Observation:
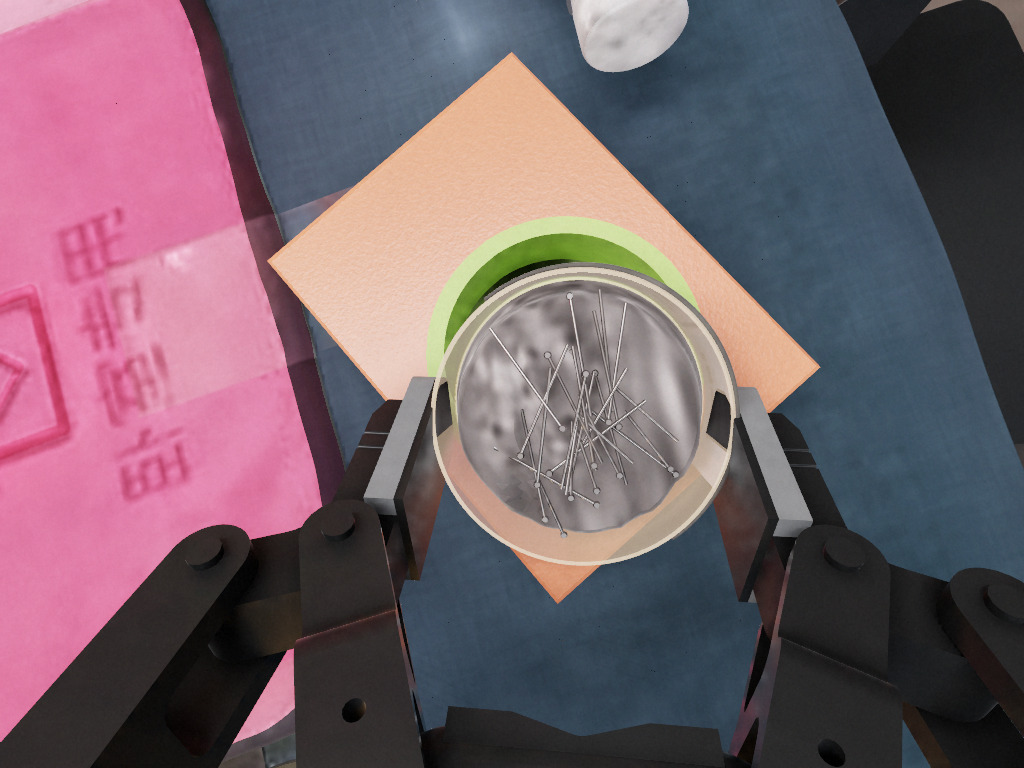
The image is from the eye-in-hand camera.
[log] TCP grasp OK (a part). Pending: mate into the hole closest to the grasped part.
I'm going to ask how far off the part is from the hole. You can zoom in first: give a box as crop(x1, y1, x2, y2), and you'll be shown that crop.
crop(250, 130, 850, 730)
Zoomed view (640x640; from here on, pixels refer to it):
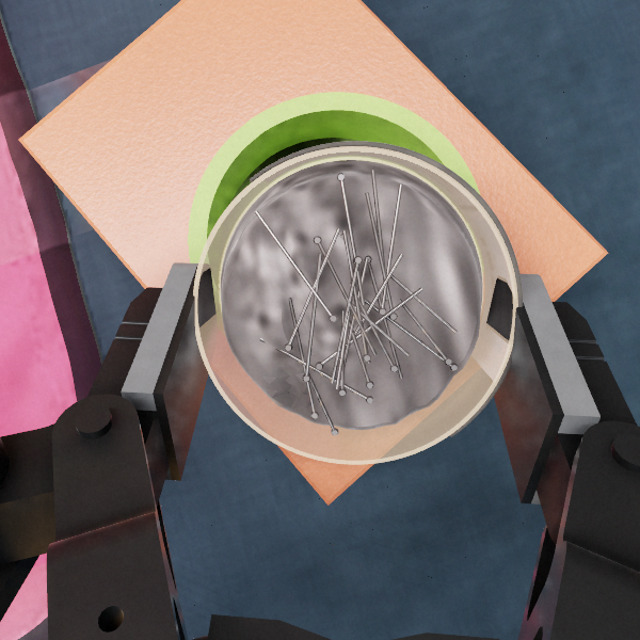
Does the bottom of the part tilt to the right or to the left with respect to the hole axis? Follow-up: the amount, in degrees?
2° right
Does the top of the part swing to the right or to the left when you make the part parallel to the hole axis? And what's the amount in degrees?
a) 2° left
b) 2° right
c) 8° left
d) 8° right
b
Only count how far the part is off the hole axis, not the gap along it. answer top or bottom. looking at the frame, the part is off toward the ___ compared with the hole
bottom
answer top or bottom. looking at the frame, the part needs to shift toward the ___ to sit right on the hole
top
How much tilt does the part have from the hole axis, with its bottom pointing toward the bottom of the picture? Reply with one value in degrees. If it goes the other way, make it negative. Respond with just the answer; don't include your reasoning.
-13
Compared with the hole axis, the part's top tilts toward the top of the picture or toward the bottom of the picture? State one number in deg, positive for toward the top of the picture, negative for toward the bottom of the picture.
-13
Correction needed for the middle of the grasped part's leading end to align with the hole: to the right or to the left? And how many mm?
2.4 mm left
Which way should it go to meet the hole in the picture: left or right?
Left
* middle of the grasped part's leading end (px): [348, 289]
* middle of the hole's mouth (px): [335, 235]
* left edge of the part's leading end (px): [218, 289]
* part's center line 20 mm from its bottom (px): [351, 305]
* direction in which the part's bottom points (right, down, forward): [0.09, -0.12, 0.99]
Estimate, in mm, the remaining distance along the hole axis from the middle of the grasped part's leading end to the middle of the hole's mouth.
Unclear when looking along the axis: roughly 1 to 17 mm. A look from the side would settle it.
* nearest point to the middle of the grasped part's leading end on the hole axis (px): [337, 228]
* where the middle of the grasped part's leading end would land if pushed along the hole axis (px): [346, 292]
